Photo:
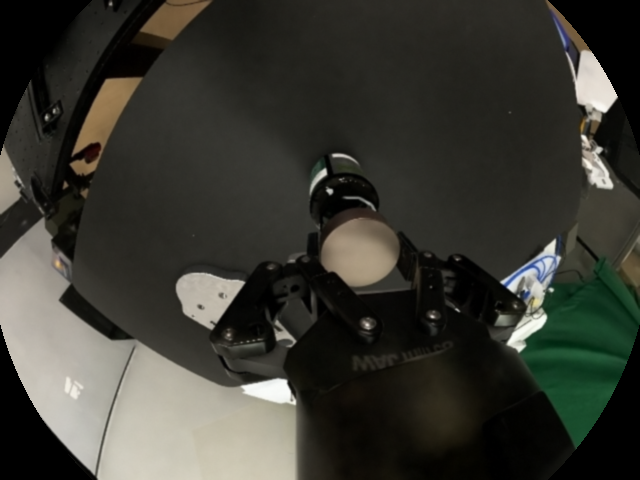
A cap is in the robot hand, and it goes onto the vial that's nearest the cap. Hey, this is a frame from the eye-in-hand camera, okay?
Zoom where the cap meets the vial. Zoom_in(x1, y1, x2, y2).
zoom_in(300, 170, 440, 310)
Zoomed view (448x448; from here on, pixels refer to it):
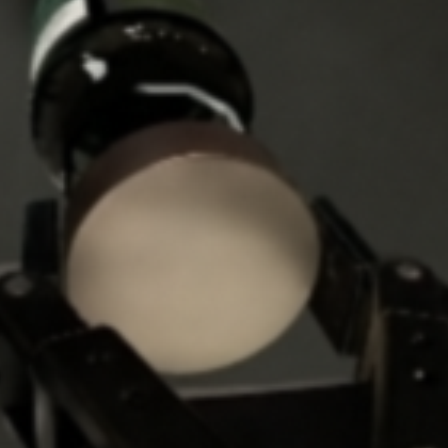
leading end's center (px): (182, 231)
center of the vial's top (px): (158, 171)
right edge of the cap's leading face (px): (295, 198)
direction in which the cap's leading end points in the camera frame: [-0.03, -0.50, 0.86]
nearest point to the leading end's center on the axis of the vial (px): (171, 221)
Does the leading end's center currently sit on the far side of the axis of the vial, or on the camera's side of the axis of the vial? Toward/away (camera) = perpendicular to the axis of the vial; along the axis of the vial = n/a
far side
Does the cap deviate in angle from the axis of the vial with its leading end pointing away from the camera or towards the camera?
away
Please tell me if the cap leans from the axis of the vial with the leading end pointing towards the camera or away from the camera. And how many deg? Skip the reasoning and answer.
away, 5 degrees
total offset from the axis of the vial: 3.8 mm
